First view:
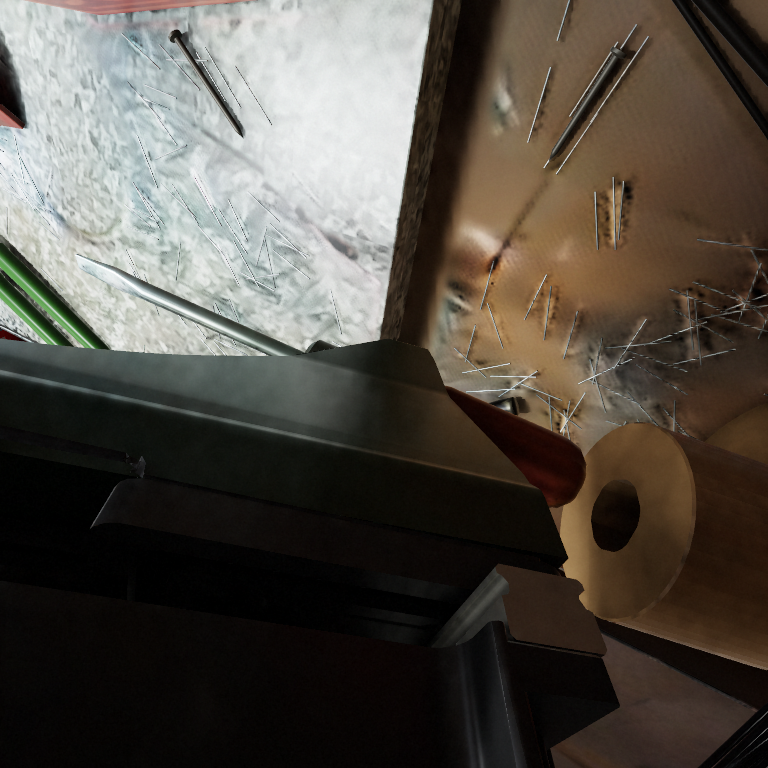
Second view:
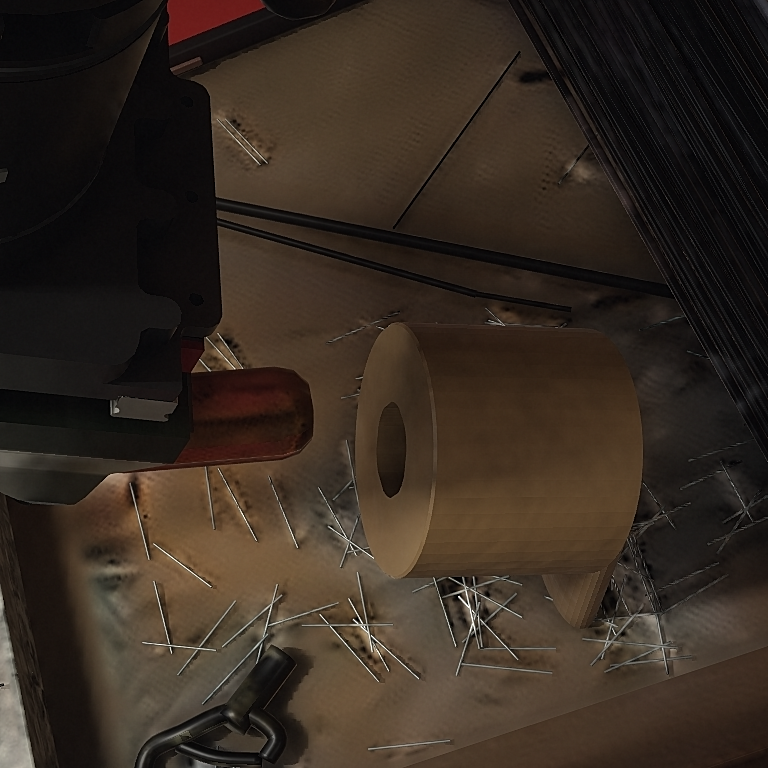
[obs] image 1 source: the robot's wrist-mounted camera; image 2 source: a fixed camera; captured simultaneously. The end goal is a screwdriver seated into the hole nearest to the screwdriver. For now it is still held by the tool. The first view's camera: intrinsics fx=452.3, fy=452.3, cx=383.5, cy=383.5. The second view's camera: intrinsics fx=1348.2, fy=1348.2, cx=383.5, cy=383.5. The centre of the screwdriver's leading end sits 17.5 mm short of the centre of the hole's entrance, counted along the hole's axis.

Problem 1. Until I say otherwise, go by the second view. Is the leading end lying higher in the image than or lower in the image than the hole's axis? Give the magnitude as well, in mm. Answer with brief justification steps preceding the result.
Leading end at (313, 410), hole at (390, 449)
Gap along the axis ≈ 17.5 mm
Pushed straight in, it lands at (388, 411)
Its miss has a component of 38.4 px up in the image
Scale that way ≈ 4.44 px/mm
Offset = 38.4 / 4.44 = 8.6 mm
Answer: higher, 8.6 mm
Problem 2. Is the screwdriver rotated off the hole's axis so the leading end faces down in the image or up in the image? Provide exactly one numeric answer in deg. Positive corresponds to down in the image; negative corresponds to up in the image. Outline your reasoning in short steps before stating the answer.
Leading end at (313, 410)
20 mm back along its center line: (223, 417)
If it were straight, that would be at (225, 409)
The difference has a component of 8.1 px down in the image
At about 4.57 px/mm, that's 8.1 / 4.57 = 1.8 mm
Its rear end leans asin(1.8 / 20) = 5° that way, so its leading end points up in the image
Answer: -5
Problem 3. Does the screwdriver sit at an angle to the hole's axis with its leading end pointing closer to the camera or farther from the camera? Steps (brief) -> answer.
If it were straight, the screwdriver would be seen about 75° from end-on
It's seen about 84° from end-on
Its rear end leans 84 - 75 = 9° farther from the camera, so its leading end points closer to the camera
Answer: closer
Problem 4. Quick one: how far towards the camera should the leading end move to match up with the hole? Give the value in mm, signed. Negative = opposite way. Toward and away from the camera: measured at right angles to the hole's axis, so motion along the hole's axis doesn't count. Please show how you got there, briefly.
The second view: leading end at (313, 410), hole at (390, 449)
The first view: leading end at (577, 483), hole at (613, 514)
Let g be the gap along the axis, d the offset away from the second view's camera, and s the offset downward in the second view
s ≈ -8.7 mm
In the second view it looks 17.1 mm out along the axis: 0.95 g + 0.31 d = 17.1
In the first view it looks -5.0 mm across the axis (down is positive): -0.92 d + 0.39 s = -5.0
Solving: g = 17.4 mm, d = 1.7 mm
Answer: 1.7
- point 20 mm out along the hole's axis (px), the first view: (551, 493)
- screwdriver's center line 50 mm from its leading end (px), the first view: (411, 409)
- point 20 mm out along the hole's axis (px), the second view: (304, 449)
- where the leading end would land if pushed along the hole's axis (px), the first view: (634, 502)
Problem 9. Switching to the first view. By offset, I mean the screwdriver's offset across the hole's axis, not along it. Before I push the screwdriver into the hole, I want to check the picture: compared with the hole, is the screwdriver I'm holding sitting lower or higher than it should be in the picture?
higher
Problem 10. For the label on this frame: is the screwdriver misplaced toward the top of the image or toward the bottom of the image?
Top
